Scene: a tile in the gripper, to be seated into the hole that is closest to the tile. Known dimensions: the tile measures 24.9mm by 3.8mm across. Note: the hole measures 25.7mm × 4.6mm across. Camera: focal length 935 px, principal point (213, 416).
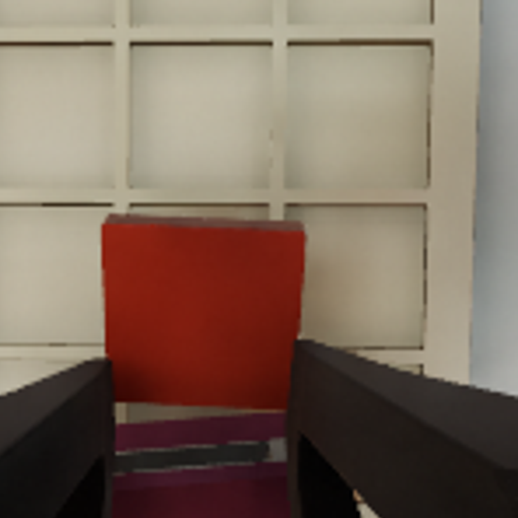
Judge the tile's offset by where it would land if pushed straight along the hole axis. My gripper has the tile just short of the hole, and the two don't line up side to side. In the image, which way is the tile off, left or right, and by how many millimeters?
Right, 3.4 mm
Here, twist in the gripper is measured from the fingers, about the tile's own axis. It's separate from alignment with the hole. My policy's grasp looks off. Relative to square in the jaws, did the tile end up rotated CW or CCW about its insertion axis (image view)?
CW
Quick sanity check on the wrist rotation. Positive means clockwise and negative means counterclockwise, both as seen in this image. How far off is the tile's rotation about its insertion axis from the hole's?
9°
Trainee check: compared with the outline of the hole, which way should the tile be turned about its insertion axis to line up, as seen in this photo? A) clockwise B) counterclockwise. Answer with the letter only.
B
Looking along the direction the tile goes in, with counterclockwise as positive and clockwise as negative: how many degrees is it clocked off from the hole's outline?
-9°
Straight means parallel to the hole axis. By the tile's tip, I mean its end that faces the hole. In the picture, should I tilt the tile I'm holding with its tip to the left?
No
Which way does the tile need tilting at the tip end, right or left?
Right
